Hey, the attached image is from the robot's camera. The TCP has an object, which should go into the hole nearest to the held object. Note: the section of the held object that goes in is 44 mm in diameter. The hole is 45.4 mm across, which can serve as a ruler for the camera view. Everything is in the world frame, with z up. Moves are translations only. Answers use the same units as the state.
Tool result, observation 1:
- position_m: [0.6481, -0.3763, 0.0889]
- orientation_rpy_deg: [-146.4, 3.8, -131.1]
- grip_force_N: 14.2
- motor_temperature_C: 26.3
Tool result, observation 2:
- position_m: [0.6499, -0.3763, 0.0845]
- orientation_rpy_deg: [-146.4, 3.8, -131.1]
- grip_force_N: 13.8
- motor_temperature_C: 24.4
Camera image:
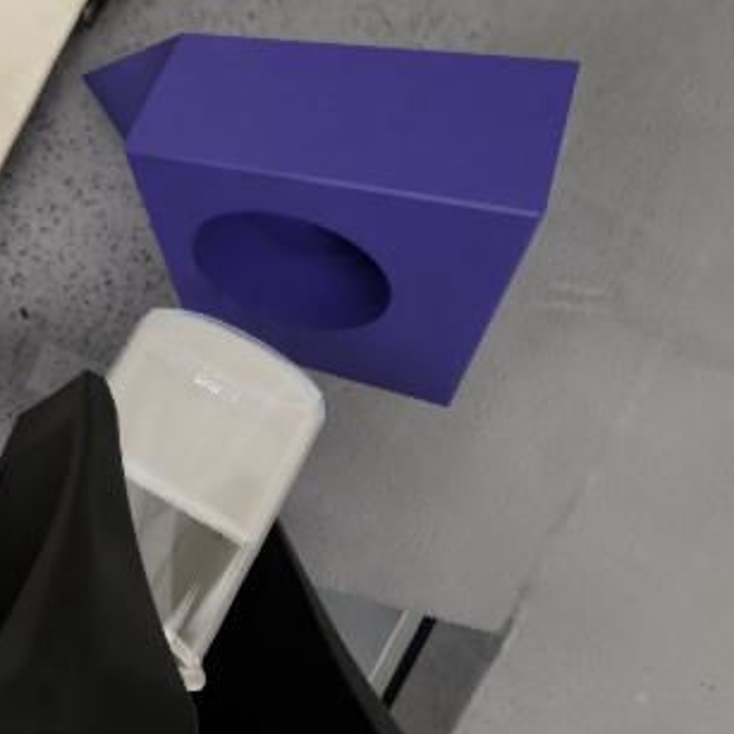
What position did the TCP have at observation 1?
[0.6481, -0.3763, 0.0889]
